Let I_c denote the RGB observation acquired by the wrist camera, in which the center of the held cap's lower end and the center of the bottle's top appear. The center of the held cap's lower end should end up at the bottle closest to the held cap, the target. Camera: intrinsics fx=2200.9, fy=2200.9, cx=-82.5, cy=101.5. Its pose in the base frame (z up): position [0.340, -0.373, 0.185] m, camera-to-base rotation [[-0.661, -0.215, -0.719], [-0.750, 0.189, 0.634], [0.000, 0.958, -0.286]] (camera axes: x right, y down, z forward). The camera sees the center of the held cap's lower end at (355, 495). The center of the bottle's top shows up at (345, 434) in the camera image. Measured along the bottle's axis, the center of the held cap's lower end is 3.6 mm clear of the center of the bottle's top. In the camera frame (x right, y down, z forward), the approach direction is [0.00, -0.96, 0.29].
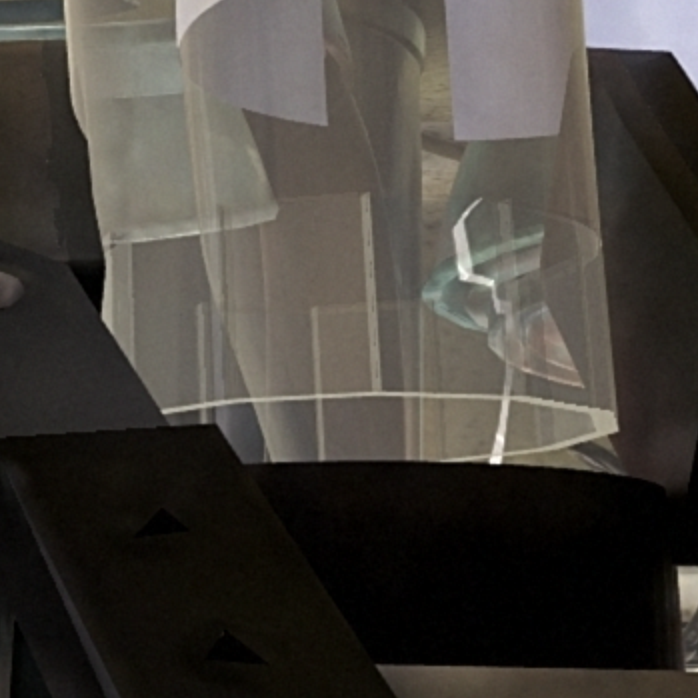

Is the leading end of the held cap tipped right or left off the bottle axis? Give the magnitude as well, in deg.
right, 1°
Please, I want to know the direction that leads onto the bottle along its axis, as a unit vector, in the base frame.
[0.00, 0.00, -1.00]
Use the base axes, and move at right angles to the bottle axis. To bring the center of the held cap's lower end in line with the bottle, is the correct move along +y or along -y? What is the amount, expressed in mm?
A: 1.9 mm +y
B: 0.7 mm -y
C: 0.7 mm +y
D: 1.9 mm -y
D
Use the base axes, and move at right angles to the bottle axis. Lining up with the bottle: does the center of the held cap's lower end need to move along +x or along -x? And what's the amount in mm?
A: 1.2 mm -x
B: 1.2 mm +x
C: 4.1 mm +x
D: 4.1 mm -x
C
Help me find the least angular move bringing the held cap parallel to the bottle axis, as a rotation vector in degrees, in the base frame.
[1, 0, 0]
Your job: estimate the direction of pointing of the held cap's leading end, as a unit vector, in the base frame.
[0.00, -0.02, -1.00]
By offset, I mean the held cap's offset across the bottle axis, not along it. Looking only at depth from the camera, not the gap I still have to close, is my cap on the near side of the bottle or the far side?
It's on the far side.
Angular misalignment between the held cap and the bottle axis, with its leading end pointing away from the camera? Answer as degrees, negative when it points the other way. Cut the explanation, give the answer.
-1
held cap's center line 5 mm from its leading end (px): (358, 570)
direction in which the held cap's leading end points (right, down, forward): [0.02, -0.96, 0.27]
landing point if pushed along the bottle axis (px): (352, 443)
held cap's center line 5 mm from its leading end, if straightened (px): (360, 570)
